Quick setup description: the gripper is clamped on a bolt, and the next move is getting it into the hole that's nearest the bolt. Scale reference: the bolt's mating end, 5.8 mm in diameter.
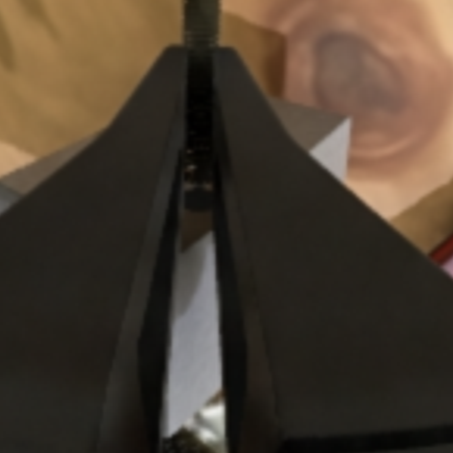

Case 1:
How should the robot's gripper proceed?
Swing the bolt's tail end 9° away from the viewer, pivoting on its leading end. Move the bolt 1.6 mm toward the viewer. Then slide it straight in.
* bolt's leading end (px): [198, 177]
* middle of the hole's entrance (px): [198, 199]
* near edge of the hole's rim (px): [198, 212]
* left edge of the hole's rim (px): [175, 198]
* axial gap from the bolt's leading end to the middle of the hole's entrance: 3.5 mm
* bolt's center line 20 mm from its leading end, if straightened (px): [201, 70]
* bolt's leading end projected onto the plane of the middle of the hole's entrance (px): [198, 195]
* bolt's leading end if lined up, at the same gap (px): [199, 182]
